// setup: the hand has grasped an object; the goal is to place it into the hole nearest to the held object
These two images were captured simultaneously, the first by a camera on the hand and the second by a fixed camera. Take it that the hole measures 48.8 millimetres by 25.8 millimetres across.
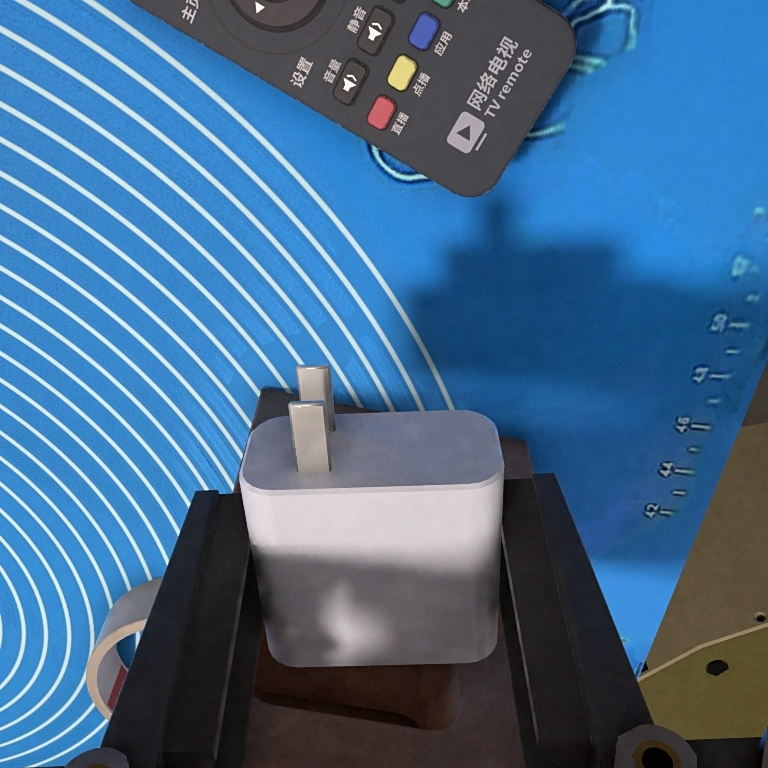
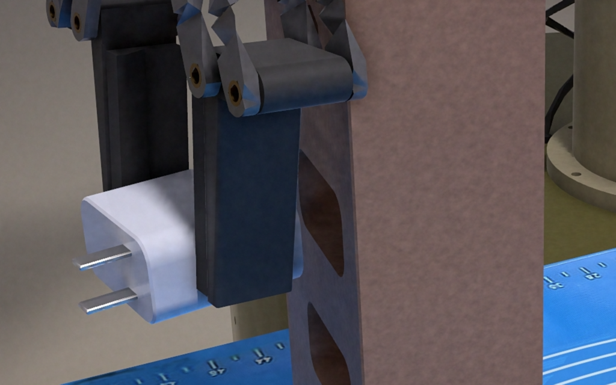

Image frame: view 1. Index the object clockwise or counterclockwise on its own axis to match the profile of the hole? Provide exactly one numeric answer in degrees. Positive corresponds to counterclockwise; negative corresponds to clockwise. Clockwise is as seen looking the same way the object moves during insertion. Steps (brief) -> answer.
Across its leading end, its midline runs from (271, 621) to (494, 615)
Matched to the hole, that would run from (272, 620) to (494, 616)
So it's rolled about 1° counterclockwise
Final answer: -1
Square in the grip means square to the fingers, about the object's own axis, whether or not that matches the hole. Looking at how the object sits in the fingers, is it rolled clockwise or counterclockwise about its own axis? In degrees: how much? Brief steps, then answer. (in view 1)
Across its leading end, its midline runs from (271, 621) to (494, 615)
Square in the fingers, that would run from (271, 622) to (494, 614)
So it's rolled about 1° clockwise
Final answer: 1° clockwise
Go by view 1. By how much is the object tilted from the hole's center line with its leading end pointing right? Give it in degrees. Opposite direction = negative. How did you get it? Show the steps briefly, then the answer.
Leading end at (382, 618)
50 mm back along its center line: (370, 426)
If it were straight, that would be at (444, 433)
The difference has a component of 72.2 px left
At about 5.45 px/mm, that's 72.2 / 5.45 = 13.2 mm
Its back end leans asin(13.2 / 50) = 15° that way, so its leading end points right
Final answer: 15
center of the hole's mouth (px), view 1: (354, 667)
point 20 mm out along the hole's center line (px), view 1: (374, 606)
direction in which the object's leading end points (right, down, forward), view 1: [0.05, 0.86, 0.52]
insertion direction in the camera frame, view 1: [-0.23, 0.83, 0.51]
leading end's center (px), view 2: (260, 216)
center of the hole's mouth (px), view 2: (319, 210)
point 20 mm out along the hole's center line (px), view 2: (251, 221)
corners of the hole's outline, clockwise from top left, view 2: (295, 141), (340, 199), (345, 285), (300, 220)
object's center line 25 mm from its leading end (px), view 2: (182, 239)
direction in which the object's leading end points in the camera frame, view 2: [0.86, -0.25, 0.45]
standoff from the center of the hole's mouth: 16.8 mm
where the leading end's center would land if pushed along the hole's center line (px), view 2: (317, 207)
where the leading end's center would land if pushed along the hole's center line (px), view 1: (366, 669)
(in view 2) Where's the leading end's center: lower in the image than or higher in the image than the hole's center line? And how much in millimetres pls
0.9 mm higher
